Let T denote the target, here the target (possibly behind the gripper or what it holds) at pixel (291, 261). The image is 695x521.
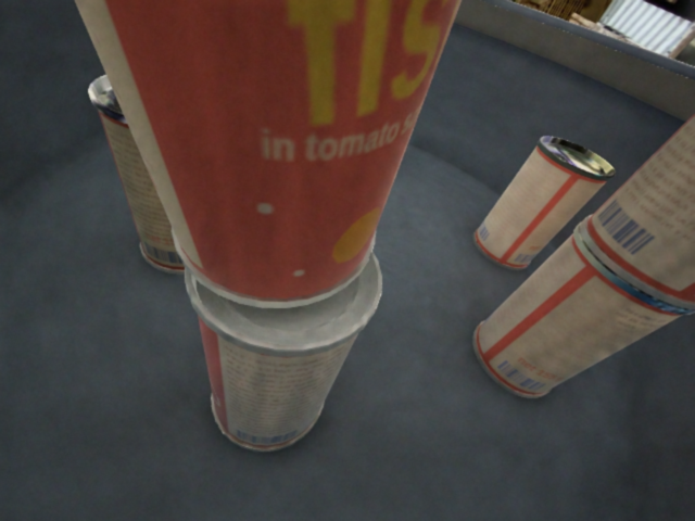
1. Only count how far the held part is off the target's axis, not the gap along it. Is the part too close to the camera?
No.
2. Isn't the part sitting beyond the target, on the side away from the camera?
Yes
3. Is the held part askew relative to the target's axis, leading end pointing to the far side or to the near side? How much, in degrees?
8.3° to the far side
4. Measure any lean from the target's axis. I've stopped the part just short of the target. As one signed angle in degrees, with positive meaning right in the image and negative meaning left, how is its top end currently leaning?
-4.0°
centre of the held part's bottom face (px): (280, 222)
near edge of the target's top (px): (281, 351)
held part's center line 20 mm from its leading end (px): (280, 159)
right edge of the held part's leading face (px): (374, 232)
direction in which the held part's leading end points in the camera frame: [-0.17, 0.57, 0.80]
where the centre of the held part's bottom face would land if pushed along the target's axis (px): (278, 240)
